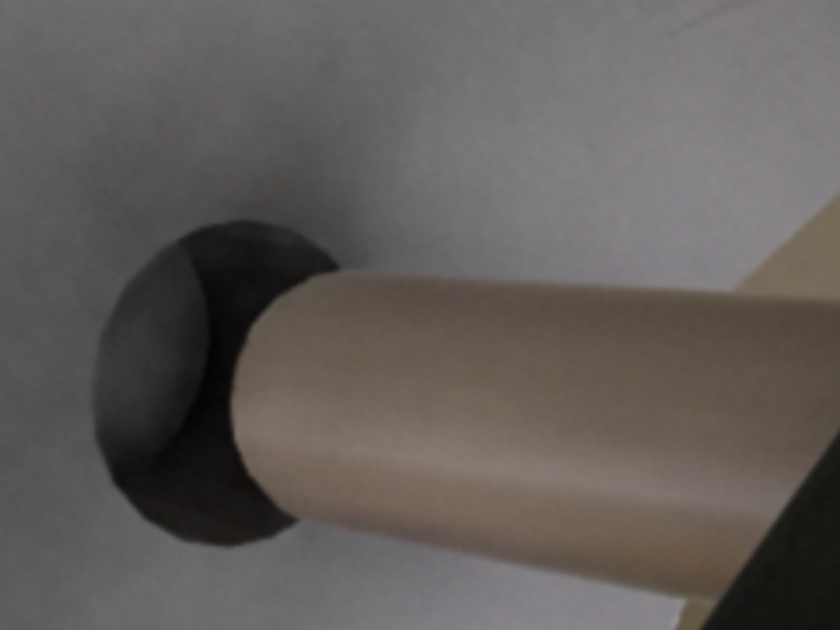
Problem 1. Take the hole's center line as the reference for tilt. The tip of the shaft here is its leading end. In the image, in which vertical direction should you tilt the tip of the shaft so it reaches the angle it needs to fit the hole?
Up
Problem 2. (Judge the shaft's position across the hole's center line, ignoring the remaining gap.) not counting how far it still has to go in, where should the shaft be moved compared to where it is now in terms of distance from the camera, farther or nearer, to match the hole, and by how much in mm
nearer, 1.9 mm
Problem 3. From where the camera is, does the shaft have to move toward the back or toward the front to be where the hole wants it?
front
